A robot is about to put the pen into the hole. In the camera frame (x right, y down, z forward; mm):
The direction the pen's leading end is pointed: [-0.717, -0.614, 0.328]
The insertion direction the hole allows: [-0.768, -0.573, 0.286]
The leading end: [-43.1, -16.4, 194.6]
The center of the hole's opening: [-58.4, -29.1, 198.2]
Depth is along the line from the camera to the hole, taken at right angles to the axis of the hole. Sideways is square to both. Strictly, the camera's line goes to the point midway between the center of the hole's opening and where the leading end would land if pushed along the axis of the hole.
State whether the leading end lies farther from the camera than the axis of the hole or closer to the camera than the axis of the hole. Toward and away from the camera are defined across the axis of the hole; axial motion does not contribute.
Farther
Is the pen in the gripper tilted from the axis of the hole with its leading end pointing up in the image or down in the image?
Up
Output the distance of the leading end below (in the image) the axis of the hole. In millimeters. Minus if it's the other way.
1
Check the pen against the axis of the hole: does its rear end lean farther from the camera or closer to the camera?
Closer
